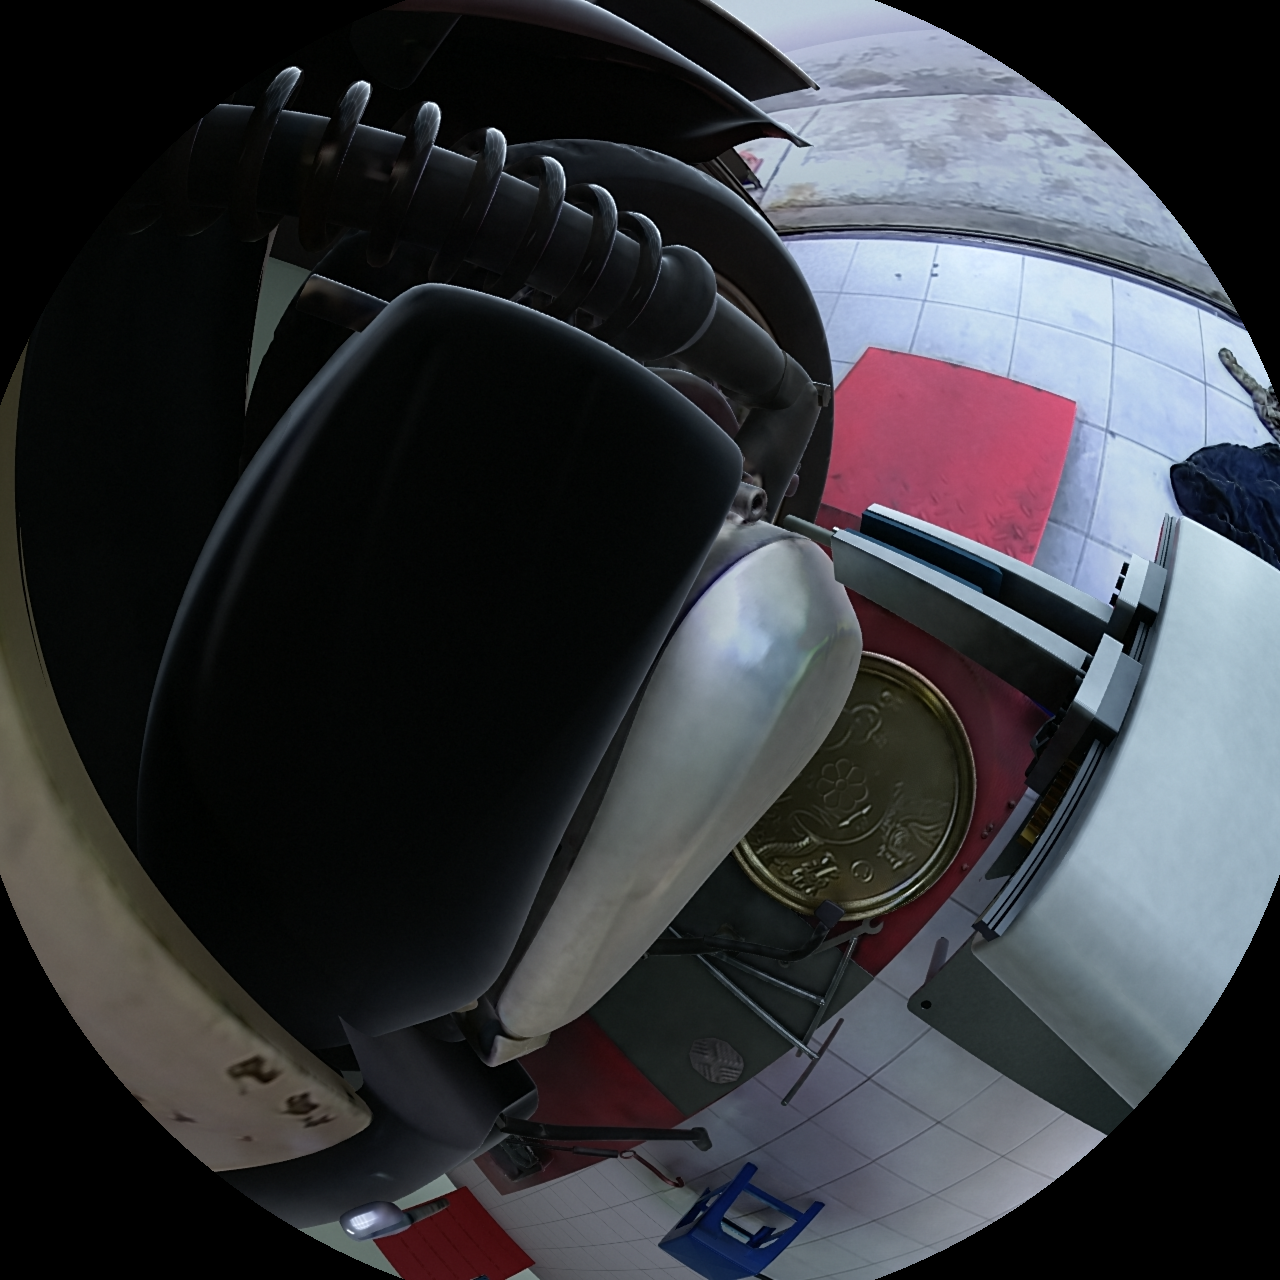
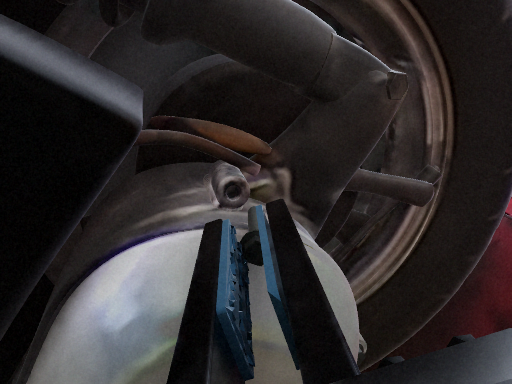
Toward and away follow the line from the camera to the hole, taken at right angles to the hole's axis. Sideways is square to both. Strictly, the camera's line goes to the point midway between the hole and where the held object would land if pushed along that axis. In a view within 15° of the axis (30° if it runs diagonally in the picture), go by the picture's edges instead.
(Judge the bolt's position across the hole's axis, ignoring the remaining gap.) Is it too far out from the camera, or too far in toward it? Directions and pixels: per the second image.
Too far out from the camera, 7 mm.

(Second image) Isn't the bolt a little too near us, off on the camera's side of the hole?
No

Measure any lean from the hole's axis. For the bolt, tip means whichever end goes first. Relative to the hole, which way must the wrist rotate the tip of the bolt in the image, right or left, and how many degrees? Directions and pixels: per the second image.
Left, 8 degrees

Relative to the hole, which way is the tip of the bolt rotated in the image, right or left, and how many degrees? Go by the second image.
Right, 8 degrees

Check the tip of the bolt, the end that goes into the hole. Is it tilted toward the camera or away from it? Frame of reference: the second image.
Away from it

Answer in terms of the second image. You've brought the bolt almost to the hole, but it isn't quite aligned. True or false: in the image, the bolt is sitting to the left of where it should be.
False

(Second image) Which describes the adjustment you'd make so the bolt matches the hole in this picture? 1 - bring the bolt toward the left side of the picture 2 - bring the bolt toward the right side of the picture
1
